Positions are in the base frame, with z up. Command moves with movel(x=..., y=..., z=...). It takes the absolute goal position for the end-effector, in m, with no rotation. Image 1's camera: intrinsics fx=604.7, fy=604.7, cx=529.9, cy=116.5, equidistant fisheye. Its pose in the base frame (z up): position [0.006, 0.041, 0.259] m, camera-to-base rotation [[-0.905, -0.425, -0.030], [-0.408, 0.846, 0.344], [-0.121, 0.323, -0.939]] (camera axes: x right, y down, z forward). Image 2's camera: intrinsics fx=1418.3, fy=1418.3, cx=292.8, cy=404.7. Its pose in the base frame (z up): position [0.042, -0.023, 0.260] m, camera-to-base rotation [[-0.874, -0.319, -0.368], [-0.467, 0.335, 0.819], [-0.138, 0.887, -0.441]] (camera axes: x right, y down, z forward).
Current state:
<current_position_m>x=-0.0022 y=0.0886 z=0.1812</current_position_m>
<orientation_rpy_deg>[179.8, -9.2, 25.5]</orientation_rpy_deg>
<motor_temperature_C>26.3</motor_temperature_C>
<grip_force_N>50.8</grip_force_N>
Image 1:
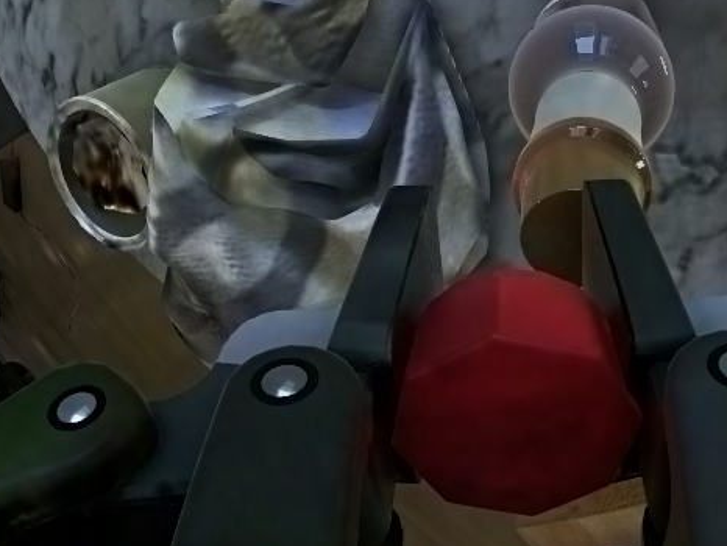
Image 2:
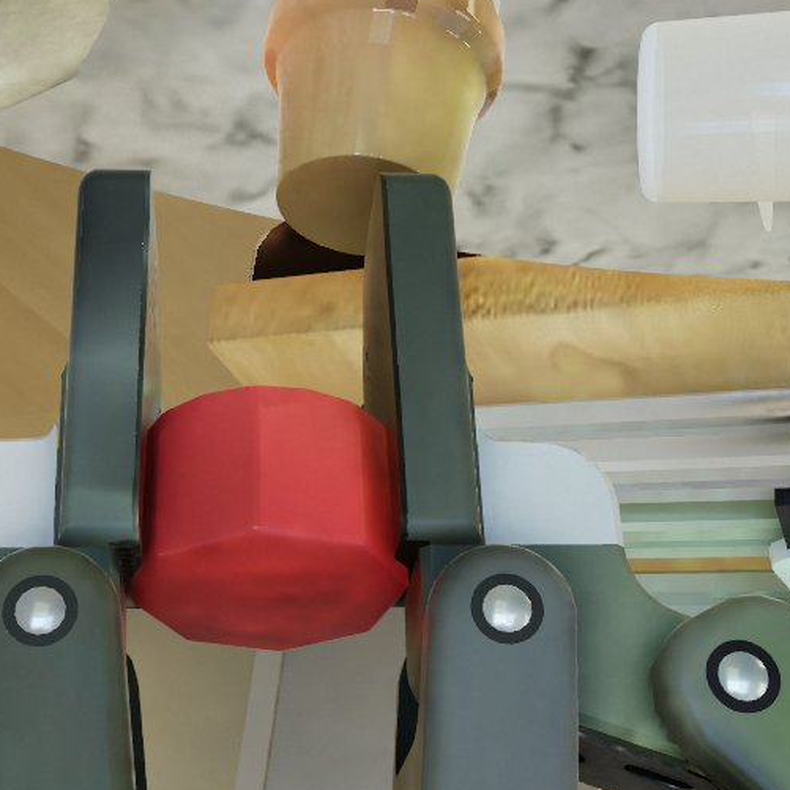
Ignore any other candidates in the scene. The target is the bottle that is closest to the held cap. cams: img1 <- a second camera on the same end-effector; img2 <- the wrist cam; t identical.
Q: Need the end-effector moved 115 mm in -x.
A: movel(x=-0.1172, y=0.0886, z=0.1812)

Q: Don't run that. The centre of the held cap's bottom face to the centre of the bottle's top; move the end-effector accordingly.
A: movel(x=-0.0079, y=0.0875, z=0.1514)
